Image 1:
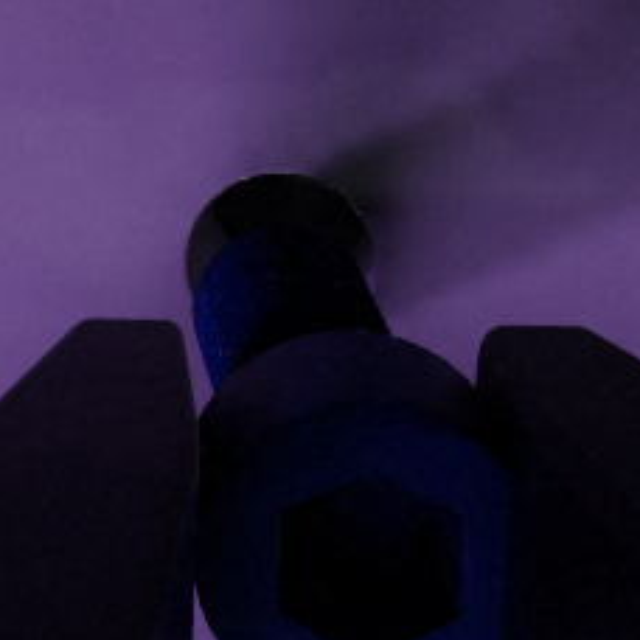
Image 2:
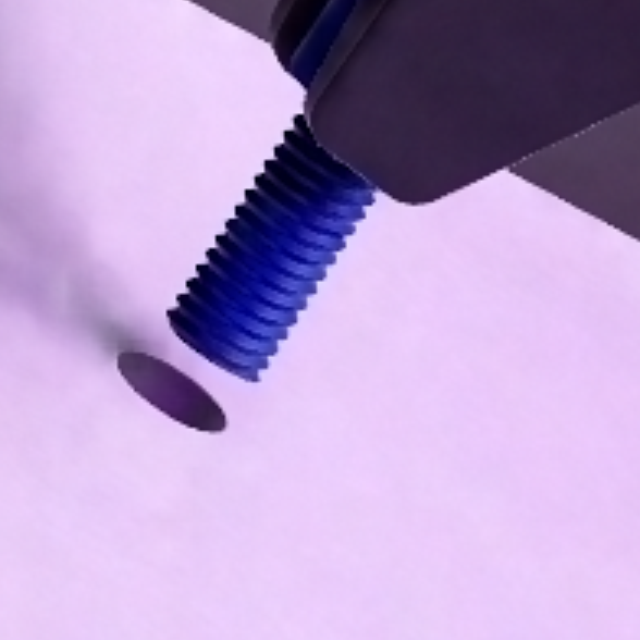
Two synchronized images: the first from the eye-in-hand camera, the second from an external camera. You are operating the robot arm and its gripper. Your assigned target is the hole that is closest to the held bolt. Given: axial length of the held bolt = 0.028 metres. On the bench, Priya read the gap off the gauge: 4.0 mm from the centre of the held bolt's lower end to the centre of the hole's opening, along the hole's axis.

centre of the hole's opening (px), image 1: [280, 264]
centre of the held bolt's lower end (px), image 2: [210, 349]
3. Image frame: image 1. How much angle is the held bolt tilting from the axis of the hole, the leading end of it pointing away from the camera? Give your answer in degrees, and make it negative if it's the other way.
-1
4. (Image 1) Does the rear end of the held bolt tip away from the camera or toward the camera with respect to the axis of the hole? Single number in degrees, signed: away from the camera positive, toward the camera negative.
1
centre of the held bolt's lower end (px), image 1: [280, 304]
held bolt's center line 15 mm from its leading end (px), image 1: [307, 428]
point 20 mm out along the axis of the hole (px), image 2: [321, 170]
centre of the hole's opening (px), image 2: [172, 390]
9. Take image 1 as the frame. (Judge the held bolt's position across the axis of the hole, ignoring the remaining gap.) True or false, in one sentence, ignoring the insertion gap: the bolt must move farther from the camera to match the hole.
False, it must not move farther from the camera.
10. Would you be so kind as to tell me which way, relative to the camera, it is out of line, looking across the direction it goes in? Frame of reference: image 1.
Away from the camera
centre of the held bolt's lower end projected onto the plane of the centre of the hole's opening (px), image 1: [284, 279]
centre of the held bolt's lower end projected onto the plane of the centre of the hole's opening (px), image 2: [180, 393]
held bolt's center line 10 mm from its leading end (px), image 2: [287, 235]
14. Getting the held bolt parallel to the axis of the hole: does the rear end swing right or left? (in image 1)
left
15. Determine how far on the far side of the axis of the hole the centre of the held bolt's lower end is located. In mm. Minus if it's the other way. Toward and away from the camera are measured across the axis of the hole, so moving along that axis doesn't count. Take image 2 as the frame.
0
